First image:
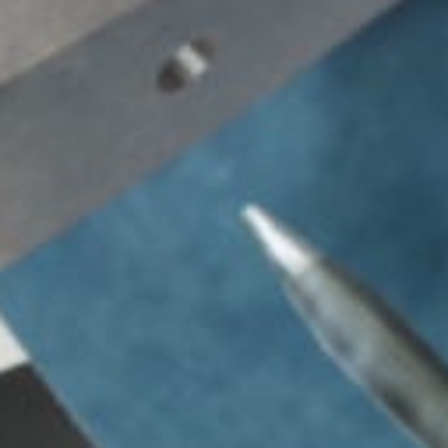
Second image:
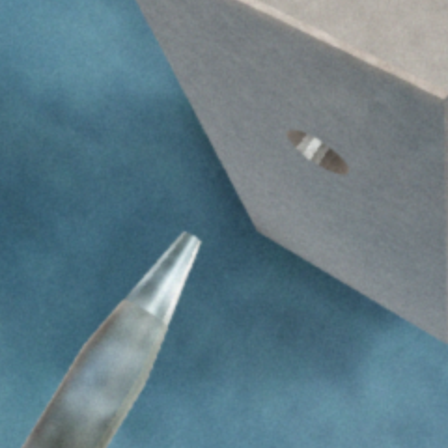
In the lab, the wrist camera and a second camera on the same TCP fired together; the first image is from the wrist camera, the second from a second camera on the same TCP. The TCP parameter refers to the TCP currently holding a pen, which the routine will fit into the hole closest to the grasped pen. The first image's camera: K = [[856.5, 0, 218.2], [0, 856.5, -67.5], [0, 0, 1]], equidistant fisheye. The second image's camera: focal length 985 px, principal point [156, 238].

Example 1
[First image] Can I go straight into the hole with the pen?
No. Tilt the pen's tail end 6 degrees away from the camera, pivoting on its leading end. Shift the pen 7.4 mm right and 3.4 mm towards the camera. Then push it straight in.
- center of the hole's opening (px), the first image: [185, 66]
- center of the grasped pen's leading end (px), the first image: [248, 211]
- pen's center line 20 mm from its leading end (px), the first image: [346, 315]
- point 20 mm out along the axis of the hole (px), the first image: [278, 164]
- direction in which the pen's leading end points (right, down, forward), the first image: [-0.61, -0.54, 0.57]
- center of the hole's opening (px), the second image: [317, 152]
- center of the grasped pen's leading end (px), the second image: [191, 237]
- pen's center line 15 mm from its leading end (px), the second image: [135, 329]
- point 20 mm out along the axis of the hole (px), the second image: [238, 265]
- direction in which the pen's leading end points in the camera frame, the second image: [0.51, -0.84, 0.19]
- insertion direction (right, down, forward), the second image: [0.58, -0.81, 0.12]
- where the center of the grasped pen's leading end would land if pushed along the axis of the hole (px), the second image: [277, 117]
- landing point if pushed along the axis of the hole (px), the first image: [154, 107]
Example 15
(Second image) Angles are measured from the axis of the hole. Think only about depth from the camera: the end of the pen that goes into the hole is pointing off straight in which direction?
Away from the camera
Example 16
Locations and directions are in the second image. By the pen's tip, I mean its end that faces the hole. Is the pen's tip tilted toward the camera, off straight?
No.
